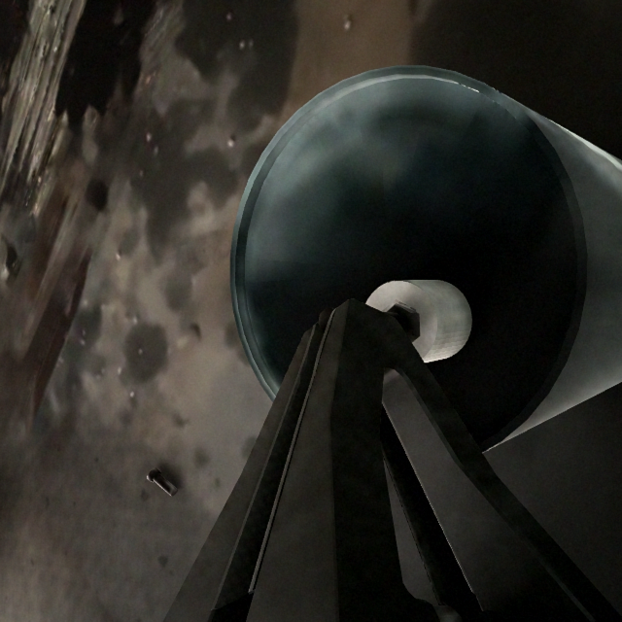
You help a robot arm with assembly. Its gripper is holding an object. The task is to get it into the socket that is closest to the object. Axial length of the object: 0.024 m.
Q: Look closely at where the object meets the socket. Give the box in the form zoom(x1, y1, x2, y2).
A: zoom(310, 220, 480, 390)
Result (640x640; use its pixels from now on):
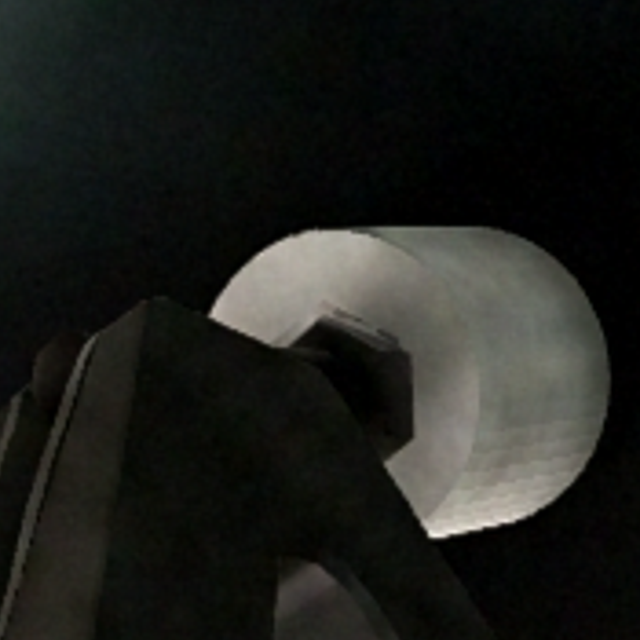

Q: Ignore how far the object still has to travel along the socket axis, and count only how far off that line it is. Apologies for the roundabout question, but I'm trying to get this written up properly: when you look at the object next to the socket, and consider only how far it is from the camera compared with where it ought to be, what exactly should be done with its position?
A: Move it farther from the camera

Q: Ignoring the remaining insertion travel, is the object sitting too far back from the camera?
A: No.

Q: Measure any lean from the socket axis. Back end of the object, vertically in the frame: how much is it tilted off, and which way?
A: 6°, up

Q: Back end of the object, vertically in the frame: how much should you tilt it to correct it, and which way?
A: 6°, down

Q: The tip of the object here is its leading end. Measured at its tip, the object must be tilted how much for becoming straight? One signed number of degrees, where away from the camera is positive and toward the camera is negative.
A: +10°

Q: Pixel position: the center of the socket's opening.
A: (332, 391)

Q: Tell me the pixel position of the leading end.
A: (362, 401)

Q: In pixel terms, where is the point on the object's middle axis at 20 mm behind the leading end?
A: (117, 391)

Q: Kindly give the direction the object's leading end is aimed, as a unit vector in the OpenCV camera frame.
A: [0.72, 0.04, 0.70]

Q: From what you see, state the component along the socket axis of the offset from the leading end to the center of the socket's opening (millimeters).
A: 1.7 mm

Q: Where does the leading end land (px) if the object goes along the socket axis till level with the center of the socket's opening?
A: (376, 399)

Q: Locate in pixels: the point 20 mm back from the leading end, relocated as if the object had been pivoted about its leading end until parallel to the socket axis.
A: (173, 423)
